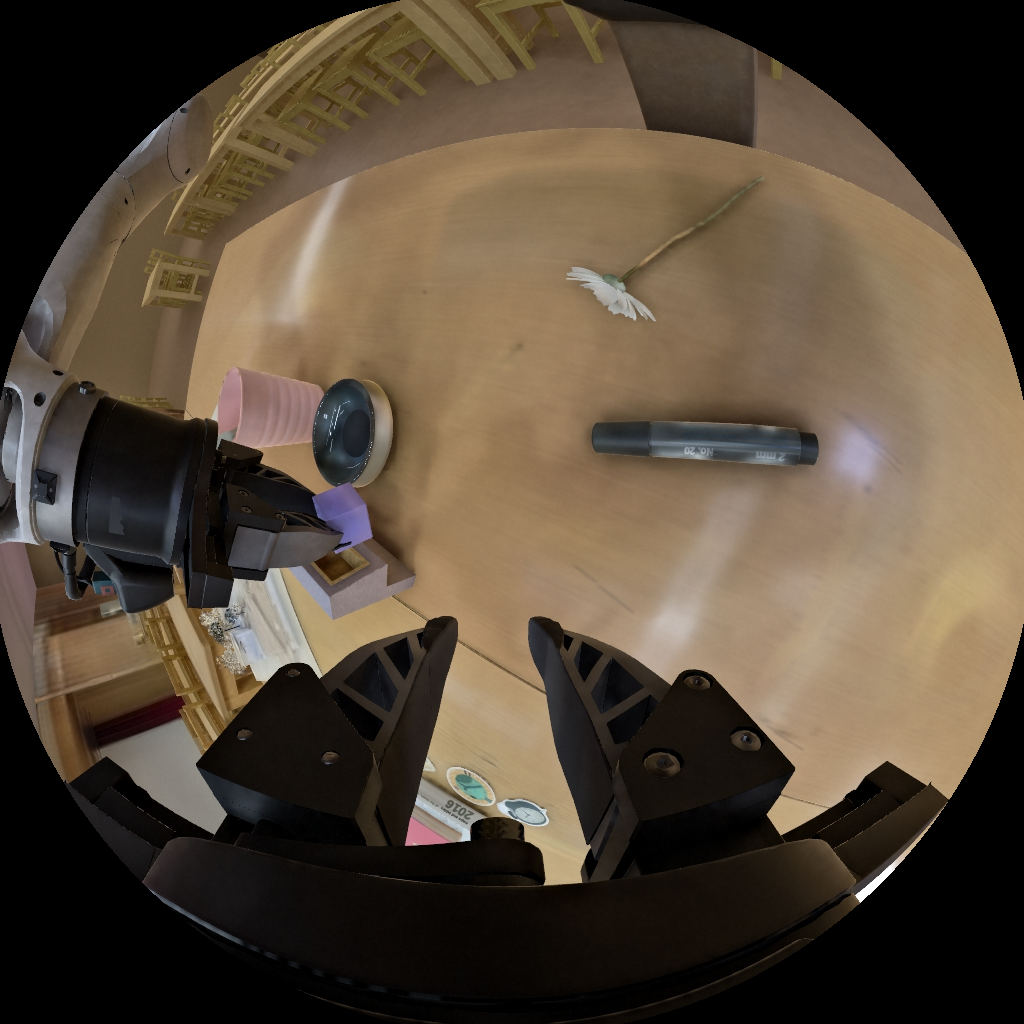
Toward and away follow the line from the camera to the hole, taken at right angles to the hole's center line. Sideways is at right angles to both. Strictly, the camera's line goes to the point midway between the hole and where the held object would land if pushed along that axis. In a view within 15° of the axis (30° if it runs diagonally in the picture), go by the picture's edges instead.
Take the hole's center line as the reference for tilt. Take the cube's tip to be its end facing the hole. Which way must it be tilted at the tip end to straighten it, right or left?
left
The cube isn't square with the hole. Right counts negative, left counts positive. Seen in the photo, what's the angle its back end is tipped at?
10°
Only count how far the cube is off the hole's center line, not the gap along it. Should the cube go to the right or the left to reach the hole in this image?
The left
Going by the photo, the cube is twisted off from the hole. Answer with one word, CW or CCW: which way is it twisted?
CW
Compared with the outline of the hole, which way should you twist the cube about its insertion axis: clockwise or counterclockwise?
Twist it counterclockwise.
